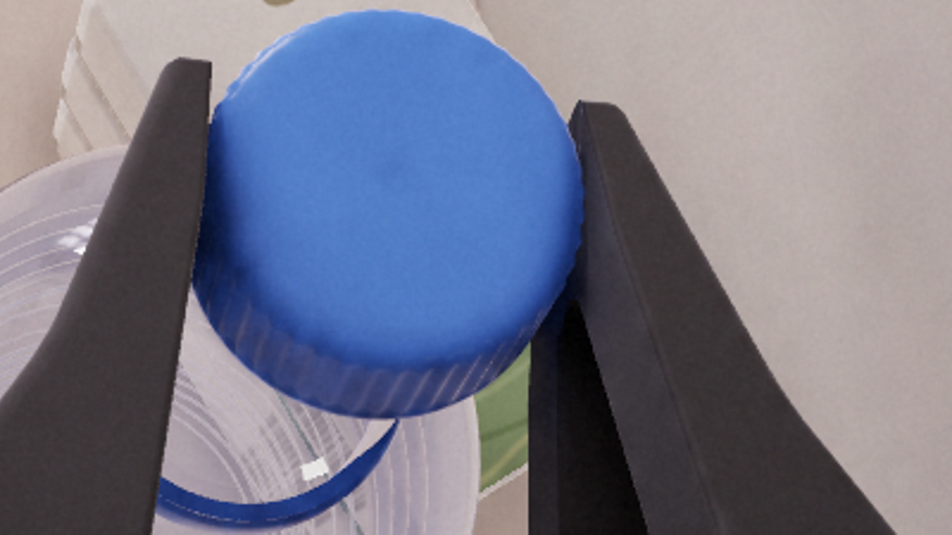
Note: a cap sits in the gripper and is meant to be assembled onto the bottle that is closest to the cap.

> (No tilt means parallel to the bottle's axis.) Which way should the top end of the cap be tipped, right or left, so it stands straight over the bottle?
It should be tipped right.

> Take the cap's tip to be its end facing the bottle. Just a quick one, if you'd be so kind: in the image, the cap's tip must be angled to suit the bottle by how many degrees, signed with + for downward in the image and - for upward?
-3°

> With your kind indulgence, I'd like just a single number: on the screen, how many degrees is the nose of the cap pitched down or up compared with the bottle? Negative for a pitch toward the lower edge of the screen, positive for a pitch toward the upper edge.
-3°

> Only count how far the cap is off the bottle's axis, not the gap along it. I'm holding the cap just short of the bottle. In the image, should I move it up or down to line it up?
down

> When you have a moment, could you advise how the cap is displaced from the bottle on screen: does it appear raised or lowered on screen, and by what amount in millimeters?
Raised, 6 mm

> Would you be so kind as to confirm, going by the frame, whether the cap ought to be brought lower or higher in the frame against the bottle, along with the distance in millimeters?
Lower, 6 mm

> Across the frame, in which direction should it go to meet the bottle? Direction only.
left
